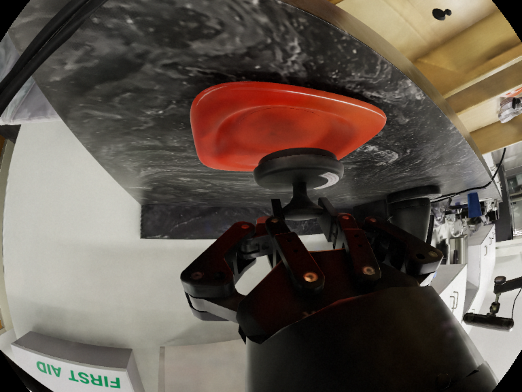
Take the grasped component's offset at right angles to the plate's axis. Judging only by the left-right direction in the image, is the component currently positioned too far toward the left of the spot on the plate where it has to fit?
No
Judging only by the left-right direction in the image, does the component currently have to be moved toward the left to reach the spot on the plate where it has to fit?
Yes
